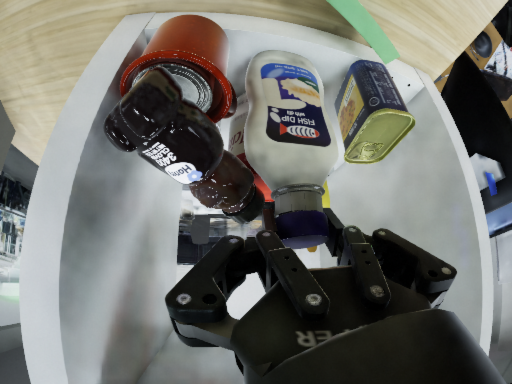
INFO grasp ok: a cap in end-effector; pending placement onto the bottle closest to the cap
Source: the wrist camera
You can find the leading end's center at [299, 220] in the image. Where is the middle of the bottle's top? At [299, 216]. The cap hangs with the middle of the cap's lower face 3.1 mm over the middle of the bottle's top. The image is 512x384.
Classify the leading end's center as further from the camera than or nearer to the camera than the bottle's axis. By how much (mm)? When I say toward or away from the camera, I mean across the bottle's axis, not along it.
Can't tell exactly from this view: somewhere between 11.0 mm nearer and 2.0 mm further. I'd look again from closer, or from another side.

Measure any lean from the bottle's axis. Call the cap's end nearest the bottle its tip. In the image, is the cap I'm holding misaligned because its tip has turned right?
No

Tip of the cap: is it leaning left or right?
Left.

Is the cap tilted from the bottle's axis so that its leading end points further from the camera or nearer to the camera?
further

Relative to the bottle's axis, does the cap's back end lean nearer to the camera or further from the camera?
nearer
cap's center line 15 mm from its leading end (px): [301, 240]
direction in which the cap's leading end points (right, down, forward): [-0.02, -0.89, 0.46]
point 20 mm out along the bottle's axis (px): [300, 243]
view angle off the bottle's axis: 77°
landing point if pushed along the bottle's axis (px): [298, 216]
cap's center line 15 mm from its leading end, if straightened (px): [300, 241]
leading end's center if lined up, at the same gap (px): [299, 220]
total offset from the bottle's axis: 0.5 mm
